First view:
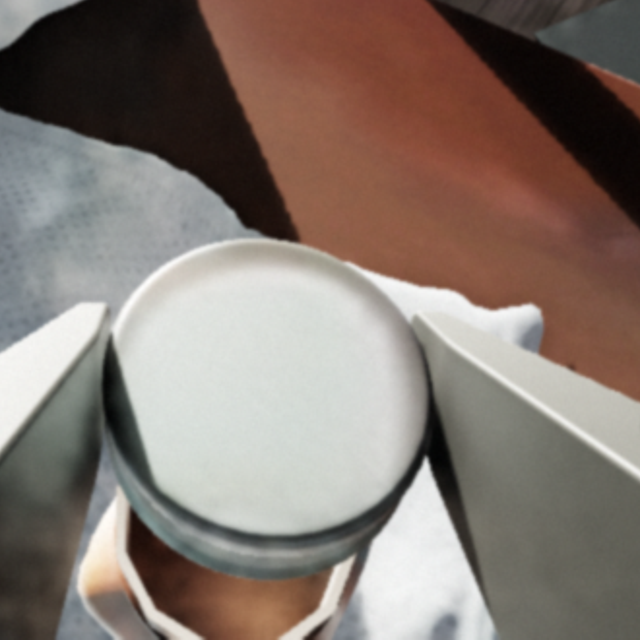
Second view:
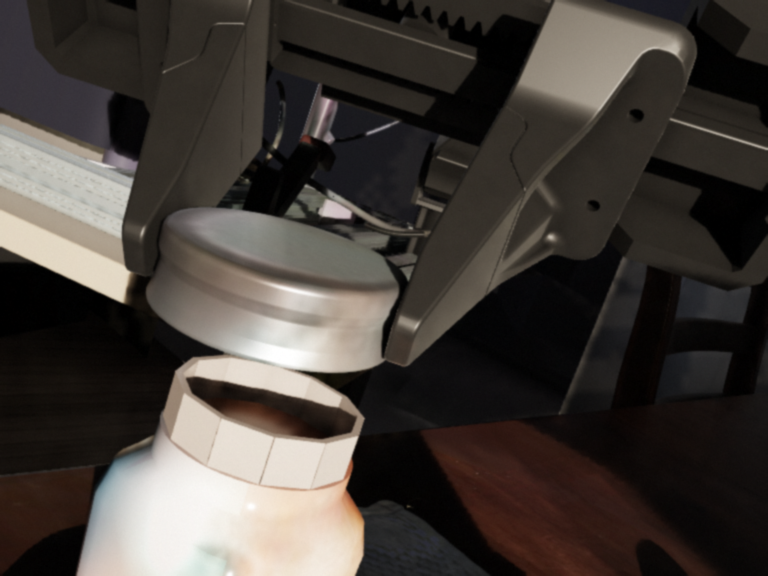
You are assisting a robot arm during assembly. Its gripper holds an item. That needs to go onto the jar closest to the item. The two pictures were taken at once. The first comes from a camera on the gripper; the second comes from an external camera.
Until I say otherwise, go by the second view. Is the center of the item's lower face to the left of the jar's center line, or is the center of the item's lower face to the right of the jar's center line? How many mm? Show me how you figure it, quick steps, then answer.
Bottom at (271, 317), jar at (272, 395)
Gap along the axis ≈ 16.7 mm
Pushed straight on, it lands at (244, 405)
Its miss has a component of 24.0 px left
Scale that way ≈ 5.6 px/mm
Offset = 24.0 / 5.6 = 4.3 mm
Final answer: left, 4.3 mm
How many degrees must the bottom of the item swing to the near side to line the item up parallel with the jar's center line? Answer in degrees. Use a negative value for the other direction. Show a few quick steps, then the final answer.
Bottom at (271, 317)
10 mm back along its center line: (286, 262)
If it were straight, that would be at (289, 262)
The difference has a component of 0.7 px to the near side
At about 1.22 px/mm, that's 0.7 / 1.22 = 0.6 mm
Its back end leans asin(0.6 / 10) = 3° that way, so its bottom points to the far side
Final answer: 3
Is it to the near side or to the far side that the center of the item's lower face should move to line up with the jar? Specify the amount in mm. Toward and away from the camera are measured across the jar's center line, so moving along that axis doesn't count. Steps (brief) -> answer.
The second view: bottom at (271, 317), jar at (272, 395)
The first view: bottom at (257, 413), jar at (235, 515)
Let g be the gap along the axis, d the offset away from the second view's camera, and s the offset to the right in the second view
s ≈ -4.3 mm
In the second view it looks 12.4 mm out along the axis: 0.93 g + 0.36 d + 0.01 s = 12.4
In the first view it looks 13.4 mm out along the axis: 0.24 g - 0.89 d - 0.38 s = 13.4
Solving: g = 16.7 mm, d = -8.7 mm
Final answer: far side, 8.7 mm
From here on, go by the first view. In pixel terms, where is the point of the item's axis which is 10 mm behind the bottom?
(265, 380)
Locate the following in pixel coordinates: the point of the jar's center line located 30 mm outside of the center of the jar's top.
(247, 451)
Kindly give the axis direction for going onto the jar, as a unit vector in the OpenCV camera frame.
[0.01, 0.60, 0.80]
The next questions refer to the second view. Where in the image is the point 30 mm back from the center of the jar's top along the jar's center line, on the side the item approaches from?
(321, 243)
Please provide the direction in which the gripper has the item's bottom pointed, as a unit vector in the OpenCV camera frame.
[-0.28, 0.92, 0.26]
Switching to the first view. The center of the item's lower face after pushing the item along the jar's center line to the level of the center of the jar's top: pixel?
(250, 451)
